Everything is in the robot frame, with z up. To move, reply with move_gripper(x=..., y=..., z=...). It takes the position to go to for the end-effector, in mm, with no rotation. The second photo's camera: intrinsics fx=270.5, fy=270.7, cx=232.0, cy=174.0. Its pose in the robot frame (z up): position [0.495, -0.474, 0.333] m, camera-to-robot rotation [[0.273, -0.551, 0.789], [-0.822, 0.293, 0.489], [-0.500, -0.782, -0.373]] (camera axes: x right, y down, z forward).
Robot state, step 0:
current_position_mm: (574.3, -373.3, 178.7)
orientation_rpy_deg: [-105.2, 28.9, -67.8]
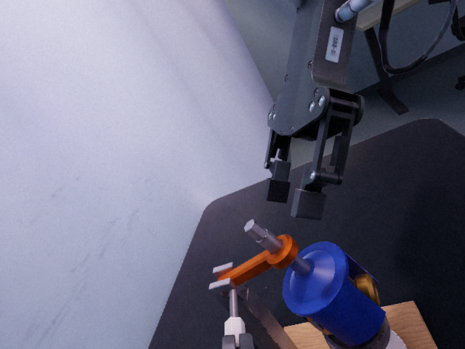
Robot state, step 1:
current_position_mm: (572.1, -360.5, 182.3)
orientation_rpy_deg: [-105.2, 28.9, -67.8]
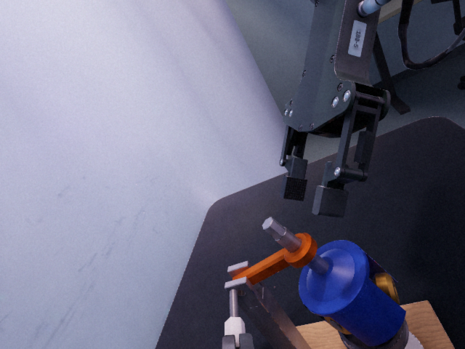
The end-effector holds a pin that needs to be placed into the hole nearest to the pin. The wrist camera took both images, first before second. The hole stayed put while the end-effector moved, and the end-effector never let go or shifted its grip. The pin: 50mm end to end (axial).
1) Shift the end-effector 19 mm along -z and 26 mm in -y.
move_gripper(x=572.1, y=-386.5, z=163.3)
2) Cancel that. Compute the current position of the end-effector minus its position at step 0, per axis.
(-2.2, 12.8, 3.6)
